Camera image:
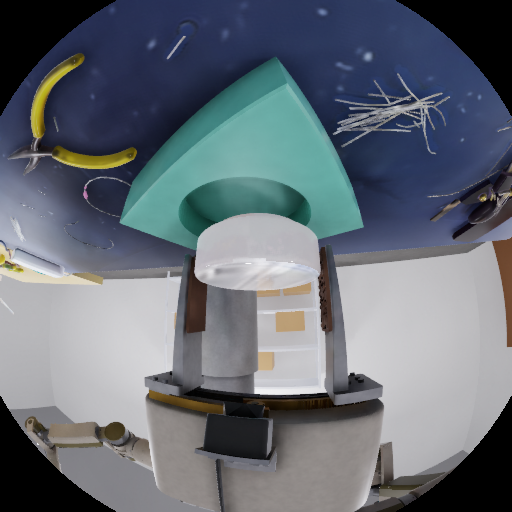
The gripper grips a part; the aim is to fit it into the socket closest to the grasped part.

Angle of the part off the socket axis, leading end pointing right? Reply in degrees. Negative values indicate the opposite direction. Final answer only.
1
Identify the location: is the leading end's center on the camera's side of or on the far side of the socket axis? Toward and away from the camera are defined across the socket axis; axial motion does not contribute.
Far side
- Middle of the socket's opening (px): (244, 221)
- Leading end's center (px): (257, 237)
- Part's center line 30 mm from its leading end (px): (258, 280)
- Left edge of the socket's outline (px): (181, 223)
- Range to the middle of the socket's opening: 12.3 cm
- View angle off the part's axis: 65°
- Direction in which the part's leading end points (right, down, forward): [0.00, -0.94, 0.34]
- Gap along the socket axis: 3 mm
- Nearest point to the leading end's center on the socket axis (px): (244, 225)
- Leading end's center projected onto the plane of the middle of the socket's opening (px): (257, 233)
